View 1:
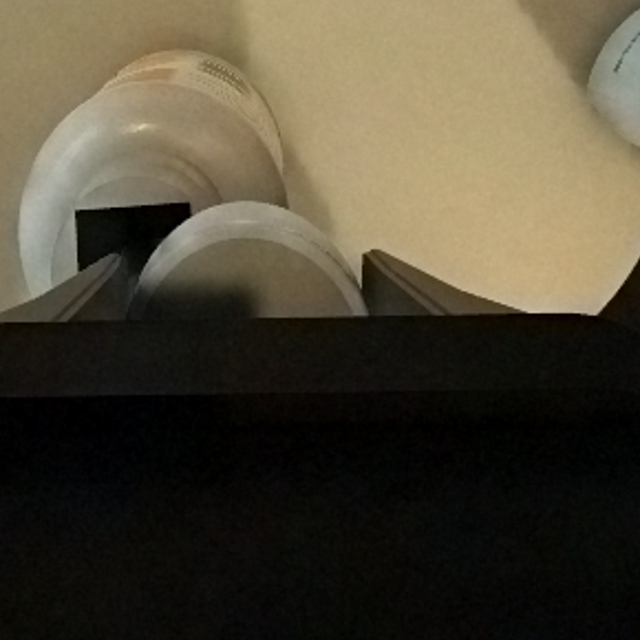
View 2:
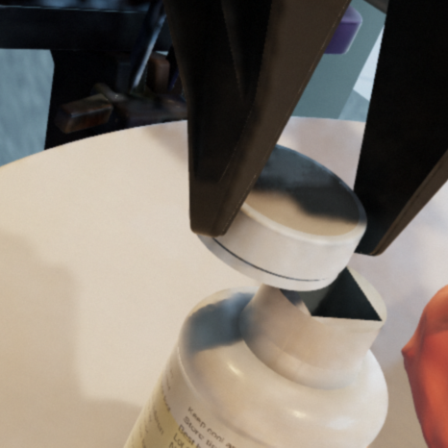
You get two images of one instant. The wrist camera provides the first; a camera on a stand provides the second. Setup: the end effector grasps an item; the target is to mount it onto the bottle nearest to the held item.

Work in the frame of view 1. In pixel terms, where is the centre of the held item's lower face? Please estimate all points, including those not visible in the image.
(248, 326)
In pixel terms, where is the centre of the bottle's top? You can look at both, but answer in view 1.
(136, 269)
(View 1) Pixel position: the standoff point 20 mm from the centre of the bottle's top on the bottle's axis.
(118, 315)
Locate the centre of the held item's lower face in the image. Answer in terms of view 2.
(265, 236)
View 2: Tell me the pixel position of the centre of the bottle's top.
(329, 289)
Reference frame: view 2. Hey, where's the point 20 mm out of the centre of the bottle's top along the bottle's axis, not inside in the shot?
(366, 224)
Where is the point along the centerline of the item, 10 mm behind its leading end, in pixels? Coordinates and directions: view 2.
(282, 202)
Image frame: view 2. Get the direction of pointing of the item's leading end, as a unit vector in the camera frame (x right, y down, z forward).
[-0.41, 0.78, 0.47]
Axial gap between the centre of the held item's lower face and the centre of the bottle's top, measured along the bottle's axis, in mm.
8.5 mm
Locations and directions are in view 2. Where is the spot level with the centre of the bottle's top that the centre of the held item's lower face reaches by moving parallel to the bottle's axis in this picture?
(251, 264)
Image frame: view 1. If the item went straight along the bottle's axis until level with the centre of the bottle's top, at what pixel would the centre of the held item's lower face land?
(249, 305)
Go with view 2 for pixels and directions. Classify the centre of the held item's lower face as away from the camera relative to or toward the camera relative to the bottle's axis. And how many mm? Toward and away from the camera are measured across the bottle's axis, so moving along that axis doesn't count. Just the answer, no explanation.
toward, 7.3 mm
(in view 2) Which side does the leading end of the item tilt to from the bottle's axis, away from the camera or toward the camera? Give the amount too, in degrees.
away, 1°
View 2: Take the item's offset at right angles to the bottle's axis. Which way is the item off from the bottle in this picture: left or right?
left
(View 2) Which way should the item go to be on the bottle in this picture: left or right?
right
